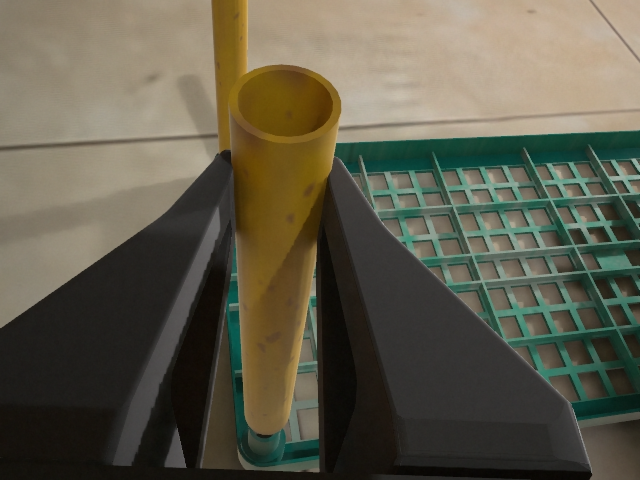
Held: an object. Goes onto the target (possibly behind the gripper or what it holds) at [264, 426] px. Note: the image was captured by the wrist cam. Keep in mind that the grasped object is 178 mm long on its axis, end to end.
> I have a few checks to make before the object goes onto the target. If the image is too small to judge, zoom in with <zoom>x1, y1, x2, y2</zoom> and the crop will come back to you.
<zoom>210, 350, 340, 480</zoom>
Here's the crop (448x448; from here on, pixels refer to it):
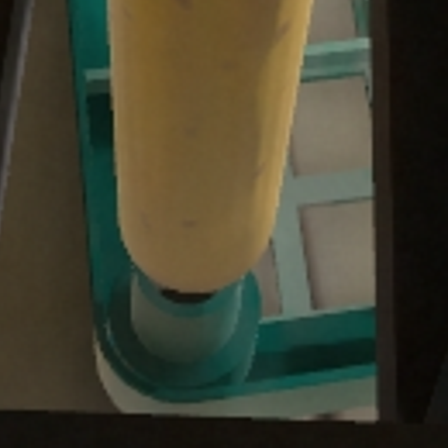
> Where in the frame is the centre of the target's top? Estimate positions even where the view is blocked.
(189, 262)
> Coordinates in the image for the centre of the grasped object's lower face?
(197, 213)
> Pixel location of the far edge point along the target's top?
(194, 207)
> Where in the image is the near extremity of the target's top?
(183, 318)
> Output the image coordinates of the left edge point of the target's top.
(134, 257)
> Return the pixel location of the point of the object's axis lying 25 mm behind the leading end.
(201, 148)
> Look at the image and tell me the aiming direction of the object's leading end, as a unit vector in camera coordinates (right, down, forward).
[-0.10, 0.55, 0.83]
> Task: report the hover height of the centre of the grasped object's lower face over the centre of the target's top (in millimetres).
34.7
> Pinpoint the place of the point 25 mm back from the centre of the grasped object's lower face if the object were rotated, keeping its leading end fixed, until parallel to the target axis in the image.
(204, 141)
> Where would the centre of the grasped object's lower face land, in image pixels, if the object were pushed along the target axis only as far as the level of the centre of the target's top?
(189, 295)
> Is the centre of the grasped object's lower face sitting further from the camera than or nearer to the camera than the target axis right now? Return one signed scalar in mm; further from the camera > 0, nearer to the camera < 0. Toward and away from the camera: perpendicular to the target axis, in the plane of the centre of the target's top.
-4.6
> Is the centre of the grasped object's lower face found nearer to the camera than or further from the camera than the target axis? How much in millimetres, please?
4.6 mm nearer
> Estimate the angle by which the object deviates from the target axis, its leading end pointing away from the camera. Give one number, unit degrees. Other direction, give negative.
2
